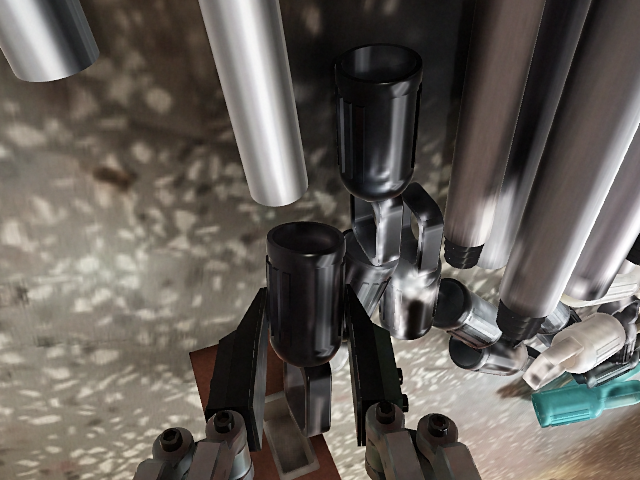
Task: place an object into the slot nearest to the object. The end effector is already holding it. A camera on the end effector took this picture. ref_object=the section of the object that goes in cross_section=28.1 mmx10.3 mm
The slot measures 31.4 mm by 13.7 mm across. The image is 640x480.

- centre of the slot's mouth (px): (286, 432)
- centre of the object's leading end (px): (306, 418)
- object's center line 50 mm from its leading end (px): (309, 316)
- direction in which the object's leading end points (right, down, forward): [-0.04, 0.91, 0.42]
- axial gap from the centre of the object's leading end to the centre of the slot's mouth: 5 mm
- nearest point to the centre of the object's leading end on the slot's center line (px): (285, 426)
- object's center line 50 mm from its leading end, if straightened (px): (306, 347)
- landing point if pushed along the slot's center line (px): (306, 424)

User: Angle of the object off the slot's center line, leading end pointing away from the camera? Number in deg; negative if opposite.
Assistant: -18

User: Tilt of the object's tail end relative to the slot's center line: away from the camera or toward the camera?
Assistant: away

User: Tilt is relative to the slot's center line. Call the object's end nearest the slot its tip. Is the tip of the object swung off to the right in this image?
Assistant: No.

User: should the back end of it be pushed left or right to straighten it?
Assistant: left

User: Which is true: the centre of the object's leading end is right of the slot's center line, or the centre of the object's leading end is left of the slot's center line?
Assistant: right

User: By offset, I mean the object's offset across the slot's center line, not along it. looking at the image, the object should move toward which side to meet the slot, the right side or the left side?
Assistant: the left side

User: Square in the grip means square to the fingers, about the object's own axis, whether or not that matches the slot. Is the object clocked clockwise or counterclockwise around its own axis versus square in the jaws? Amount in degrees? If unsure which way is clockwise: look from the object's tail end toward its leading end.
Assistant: counterclockwise, 21°

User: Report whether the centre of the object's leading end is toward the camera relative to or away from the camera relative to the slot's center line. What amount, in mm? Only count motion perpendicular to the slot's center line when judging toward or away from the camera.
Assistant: away, 3 mm

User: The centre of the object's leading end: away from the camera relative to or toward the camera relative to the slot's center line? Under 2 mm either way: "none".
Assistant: away

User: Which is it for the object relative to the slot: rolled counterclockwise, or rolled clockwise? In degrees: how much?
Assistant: counterclockwise, 1°

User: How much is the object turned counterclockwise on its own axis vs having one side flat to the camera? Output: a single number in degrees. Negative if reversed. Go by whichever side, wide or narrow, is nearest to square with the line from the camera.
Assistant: +23
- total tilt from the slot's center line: 18°
